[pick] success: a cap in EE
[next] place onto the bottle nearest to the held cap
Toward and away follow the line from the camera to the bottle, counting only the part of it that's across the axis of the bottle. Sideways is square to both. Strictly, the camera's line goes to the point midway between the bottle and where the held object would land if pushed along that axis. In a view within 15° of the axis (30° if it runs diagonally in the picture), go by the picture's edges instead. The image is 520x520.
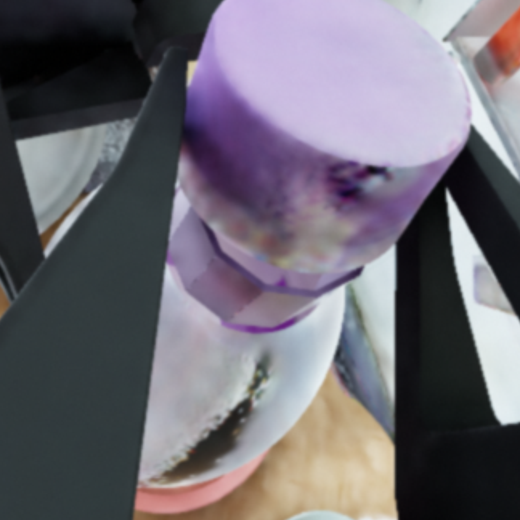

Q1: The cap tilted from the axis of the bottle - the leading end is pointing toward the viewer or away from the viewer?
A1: Toward
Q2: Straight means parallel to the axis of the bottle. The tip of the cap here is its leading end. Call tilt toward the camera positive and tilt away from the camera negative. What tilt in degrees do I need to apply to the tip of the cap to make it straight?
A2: -6°
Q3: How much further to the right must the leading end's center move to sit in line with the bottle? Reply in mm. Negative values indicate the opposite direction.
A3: 4.2
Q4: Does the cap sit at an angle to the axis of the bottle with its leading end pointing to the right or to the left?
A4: Right
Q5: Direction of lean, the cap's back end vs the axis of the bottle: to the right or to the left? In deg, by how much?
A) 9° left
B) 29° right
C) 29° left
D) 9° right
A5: A
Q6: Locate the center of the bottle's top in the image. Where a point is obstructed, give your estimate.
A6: [292, 195]
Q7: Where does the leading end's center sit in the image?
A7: [296, 159]
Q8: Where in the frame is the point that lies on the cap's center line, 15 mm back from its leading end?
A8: [322, 108]
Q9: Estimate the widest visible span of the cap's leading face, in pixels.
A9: 252
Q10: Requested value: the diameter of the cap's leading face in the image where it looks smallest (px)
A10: 186
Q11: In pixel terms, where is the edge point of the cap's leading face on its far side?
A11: [350, 101]
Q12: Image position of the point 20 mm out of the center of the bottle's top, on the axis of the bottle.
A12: [332, 151]
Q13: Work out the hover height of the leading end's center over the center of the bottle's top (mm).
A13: 11.4
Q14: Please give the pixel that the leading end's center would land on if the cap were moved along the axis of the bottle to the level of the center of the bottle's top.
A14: [275, 183]
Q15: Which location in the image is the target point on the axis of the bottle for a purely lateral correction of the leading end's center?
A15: [314, 171]
